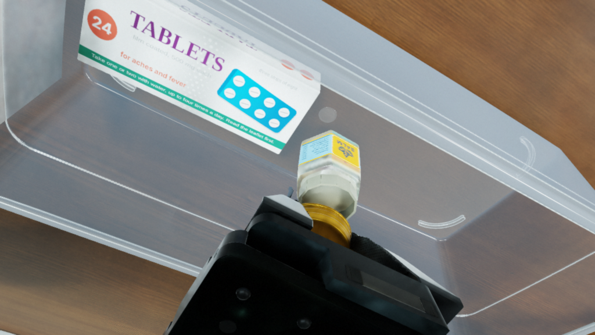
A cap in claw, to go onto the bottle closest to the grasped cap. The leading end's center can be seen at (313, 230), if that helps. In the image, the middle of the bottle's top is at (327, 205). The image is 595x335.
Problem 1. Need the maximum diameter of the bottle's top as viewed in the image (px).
59 px
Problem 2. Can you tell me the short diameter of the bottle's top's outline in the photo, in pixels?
41 px
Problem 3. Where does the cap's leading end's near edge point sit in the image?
(315, 202)
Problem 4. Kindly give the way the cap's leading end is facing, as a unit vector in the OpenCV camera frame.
[0.15, -0.58, 0.80]
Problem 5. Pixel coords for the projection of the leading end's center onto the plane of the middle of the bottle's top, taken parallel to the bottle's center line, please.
(315, 202)
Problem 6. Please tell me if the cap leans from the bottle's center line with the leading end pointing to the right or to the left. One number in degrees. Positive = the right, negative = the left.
+3.9
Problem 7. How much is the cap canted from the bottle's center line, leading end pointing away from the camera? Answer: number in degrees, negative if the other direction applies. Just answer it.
+5.0
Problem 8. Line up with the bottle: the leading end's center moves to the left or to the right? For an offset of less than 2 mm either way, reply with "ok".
right
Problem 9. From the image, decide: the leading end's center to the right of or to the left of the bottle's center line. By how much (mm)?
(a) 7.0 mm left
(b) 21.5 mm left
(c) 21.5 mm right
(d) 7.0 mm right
a
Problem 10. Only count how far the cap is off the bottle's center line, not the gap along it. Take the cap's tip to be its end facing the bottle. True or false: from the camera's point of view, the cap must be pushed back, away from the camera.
True
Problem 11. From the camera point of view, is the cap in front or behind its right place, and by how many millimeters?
In front, 1.3 mm
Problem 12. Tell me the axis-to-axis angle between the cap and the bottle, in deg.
6.3 degrees
